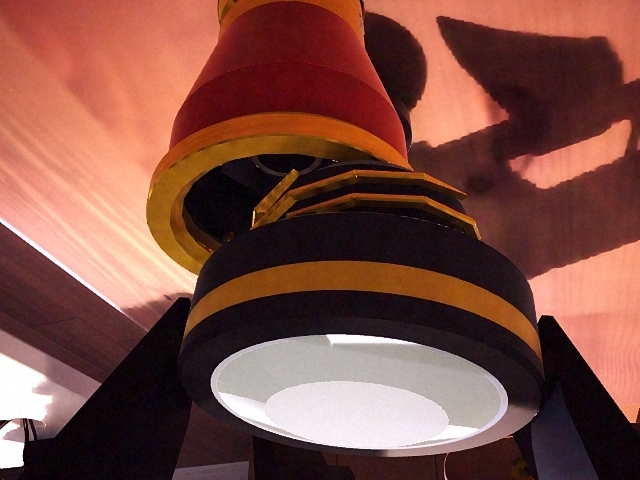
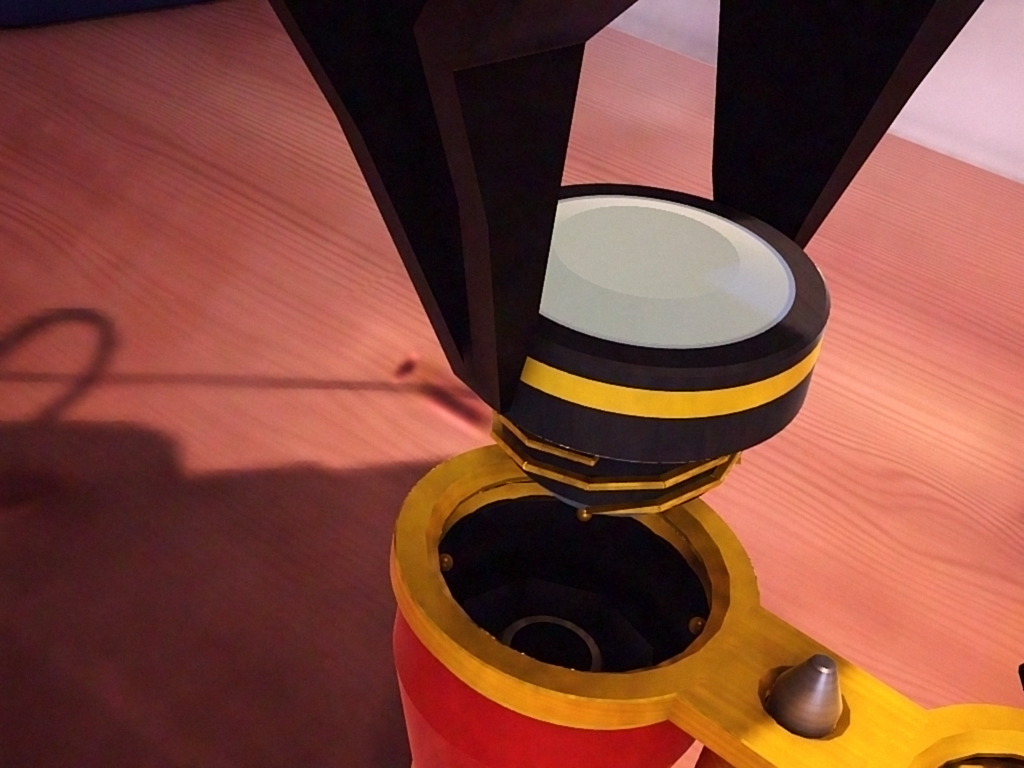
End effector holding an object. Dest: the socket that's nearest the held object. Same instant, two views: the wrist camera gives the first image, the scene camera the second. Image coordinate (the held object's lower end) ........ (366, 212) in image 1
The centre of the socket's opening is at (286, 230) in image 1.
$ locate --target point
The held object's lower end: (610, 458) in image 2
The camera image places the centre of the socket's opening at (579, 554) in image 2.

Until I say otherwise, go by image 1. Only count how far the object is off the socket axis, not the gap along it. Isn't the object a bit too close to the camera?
Yes
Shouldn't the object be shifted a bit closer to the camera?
No
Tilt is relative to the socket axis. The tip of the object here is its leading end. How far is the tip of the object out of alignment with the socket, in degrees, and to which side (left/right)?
6 degrees, right
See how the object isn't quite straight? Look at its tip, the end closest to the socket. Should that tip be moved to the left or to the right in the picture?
Left
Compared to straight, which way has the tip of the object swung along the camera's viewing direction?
Away from the camera
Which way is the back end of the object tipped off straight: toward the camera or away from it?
The back end is tipped toward the camera.
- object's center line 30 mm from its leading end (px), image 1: (357, 370)
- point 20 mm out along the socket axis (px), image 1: (284, 322)
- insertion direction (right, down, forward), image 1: [-0.01, -0.83, 0.56]
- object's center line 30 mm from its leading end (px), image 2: (638, 294)
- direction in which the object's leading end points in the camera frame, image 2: [-0.08, 0.81, 0.58]
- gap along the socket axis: 4.4 mm
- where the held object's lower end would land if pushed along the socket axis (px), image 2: (604, 480)
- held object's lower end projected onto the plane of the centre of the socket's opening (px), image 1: (365, 193)
